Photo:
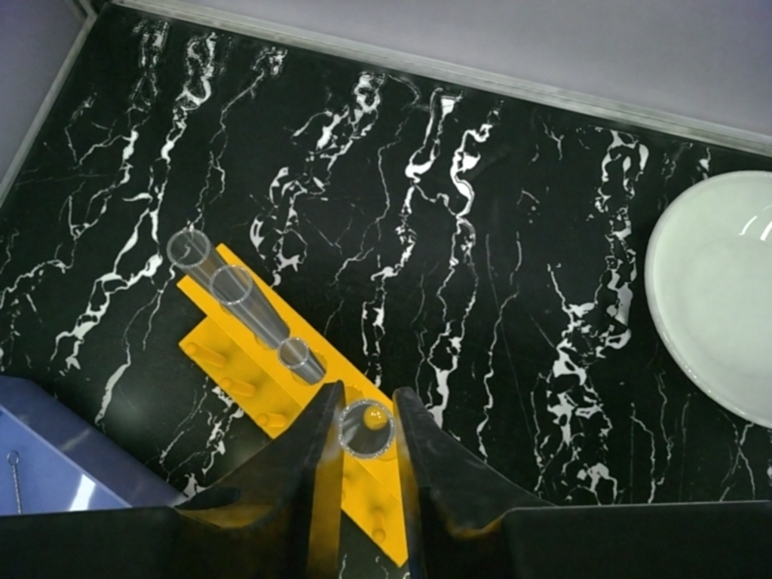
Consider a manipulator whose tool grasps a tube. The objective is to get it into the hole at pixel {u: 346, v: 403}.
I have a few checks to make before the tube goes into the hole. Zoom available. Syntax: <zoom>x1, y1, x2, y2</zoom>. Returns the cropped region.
<zoom>270, 370, 440, 540</zoom>
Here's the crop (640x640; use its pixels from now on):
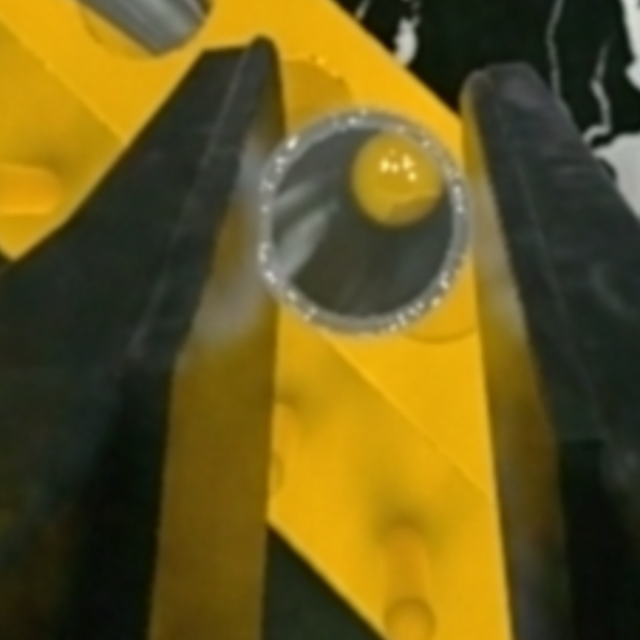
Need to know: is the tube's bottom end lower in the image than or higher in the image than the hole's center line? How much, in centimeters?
0.83 cm lower
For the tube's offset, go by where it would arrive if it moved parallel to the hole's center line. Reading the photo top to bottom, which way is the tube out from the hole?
Toward the bottom
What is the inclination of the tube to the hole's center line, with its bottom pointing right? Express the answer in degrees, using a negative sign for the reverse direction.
2
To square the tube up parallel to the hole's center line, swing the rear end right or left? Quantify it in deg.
2° right
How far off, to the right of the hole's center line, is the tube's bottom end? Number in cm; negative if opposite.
1.73
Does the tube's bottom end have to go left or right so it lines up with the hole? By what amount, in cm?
1.73 cm left
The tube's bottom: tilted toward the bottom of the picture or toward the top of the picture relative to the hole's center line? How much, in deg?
2° up
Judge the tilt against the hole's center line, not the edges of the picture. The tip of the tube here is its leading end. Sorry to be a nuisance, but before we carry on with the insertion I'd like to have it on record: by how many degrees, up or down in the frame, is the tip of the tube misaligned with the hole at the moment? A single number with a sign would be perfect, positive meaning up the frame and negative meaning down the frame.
+2°
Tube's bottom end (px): (398, 176)
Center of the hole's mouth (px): (288, 125)
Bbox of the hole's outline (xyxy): [219, 54, 358, 197]
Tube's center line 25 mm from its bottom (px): (395, 180)
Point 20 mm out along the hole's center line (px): (283, 119)
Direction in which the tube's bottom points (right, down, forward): [0.00, 0.23, 0.97]
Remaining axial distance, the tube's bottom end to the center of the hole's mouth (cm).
Can't tell exactly when looking along the axis: about 1.60 to 4.70 cm. A look from the side would help.
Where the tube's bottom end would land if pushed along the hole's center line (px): (396, 179)
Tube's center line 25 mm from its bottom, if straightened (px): (401, 173)
